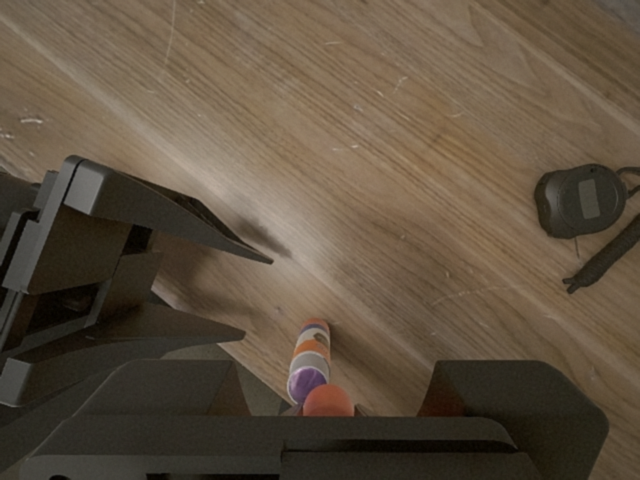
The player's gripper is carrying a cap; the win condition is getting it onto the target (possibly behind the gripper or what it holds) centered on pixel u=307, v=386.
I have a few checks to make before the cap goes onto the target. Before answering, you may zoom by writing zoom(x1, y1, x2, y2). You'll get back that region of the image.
zoom(260, 320, 410, 470)
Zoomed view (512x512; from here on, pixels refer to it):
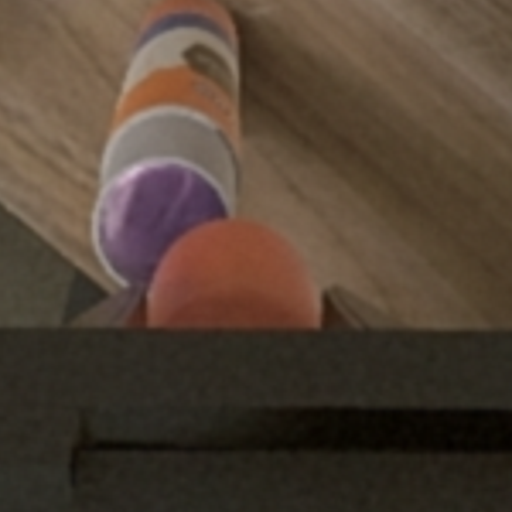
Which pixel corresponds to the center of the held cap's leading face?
(232, 305)
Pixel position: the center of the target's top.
(163, 228)
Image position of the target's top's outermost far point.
(159, 300)
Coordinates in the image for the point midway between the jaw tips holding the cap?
(227, 311)
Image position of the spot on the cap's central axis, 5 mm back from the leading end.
(233, 321)
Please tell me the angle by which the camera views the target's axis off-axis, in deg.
28
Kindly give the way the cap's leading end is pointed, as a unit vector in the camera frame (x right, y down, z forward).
[0.02, 0.10, 0.99]
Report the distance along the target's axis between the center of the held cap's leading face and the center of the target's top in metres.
0.0098 m
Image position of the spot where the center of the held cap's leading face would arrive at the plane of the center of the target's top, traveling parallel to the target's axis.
(232, 271)
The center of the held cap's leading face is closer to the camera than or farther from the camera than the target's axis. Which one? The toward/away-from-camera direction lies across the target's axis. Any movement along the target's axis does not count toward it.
farther
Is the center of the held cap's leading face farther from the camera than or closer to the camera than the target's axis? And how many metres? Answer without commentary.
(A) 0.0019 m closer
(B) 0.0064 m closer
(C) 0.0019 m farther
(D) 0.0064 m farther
D
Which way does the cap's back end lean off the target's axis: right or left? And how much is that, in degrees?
0 deg
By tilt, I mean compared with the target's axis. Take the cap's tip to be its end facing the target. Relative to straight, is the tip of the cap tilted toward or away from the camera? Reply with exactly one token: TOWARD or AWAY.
AWAY
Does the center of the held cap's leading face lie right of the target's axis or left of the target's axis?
right
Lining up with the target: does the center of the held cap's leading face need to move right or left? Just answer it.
left
